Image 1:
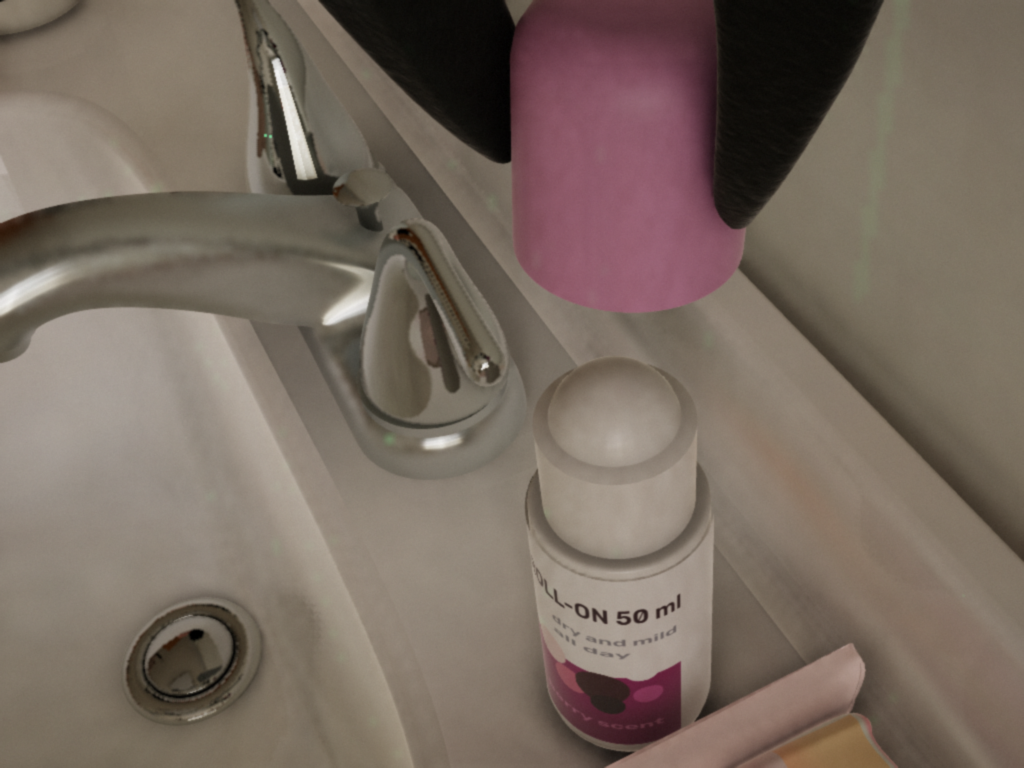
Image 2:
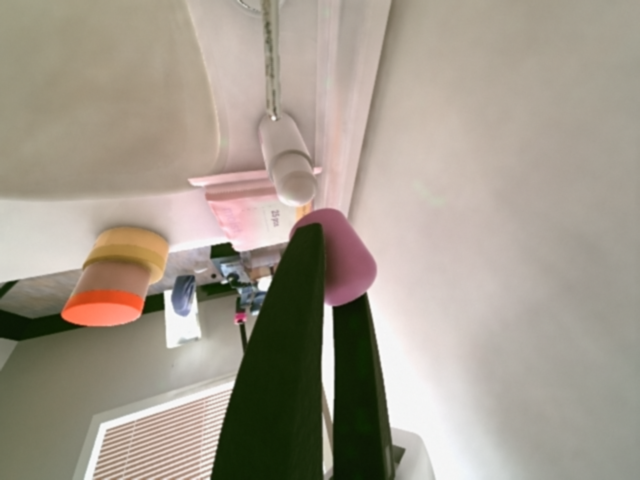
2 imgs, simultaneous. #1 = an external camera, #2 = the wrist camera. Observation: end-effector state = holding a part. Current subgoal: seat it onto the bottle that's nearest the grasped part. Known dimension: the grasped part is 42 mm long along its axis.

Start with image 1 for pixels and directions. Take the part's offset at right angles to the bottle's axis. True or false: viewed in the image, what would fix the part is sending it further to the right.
False
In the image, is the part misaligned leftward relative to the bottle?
No
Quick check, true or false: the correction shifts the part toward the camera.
True
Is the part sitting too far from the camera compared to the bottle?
Yes
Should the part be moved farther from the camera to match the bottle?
No
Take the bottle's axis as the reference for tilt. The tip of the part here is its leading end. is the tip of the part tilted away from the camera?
no
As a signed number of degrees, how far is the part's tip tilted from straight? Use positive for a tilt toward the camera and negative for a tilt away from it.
+5°
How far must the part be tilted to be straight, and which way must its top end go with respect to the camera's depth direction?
5 degrees, top end toward the camera
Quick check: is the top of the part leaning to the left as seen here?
No.
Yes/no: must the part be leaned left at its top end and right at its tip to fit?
yes
